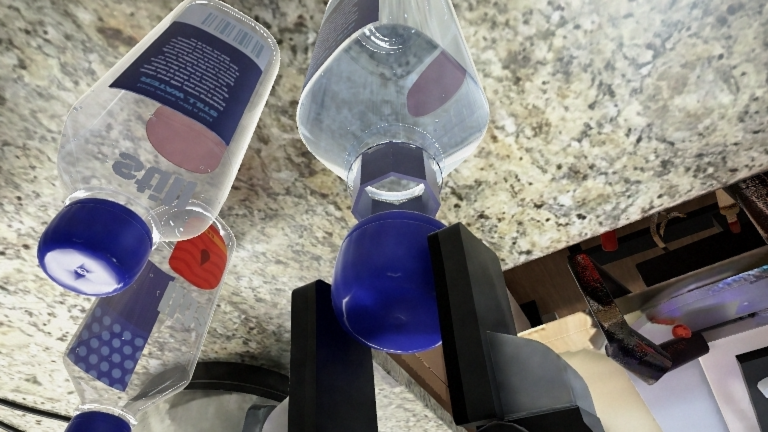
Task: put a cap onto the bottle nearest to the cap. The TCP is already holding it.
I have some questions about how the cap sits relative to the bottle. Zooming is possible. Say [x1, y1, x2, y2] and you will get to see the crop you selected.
[240, 40, 570, 370]
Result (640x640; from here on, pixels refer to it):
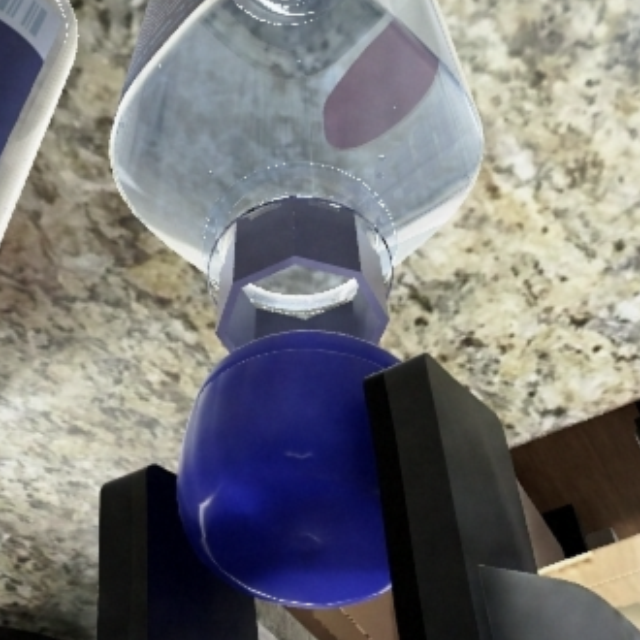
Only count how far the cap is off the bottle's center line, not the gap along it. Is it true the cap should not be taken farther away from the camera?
No
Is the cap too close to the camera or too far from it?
Too close
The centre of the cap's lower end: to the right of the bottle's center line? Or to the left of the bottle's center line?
right
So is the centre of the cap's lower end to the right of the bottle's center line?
yes
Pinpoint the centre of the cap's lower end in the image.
x=316, y=418
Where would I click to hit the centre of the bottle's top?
x=301, y=327
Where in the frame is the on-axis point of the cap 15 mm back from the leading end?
x=307, y=507
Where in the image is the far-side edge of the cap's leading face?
x=318, y=497
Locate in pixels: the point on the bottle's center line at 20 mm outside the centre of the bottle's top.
x=304, y=420
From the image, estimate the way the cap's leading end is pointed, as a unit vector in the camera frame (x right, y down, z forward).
[0.10, -0.63, 0.77]
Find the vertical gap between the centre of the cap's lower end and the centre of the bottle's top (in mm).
24
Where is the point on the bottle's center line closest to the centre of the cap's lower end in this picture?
x=305, y=443
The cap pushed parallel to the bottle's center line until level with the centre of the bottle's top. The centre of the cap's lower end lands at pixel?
x=311, y=302
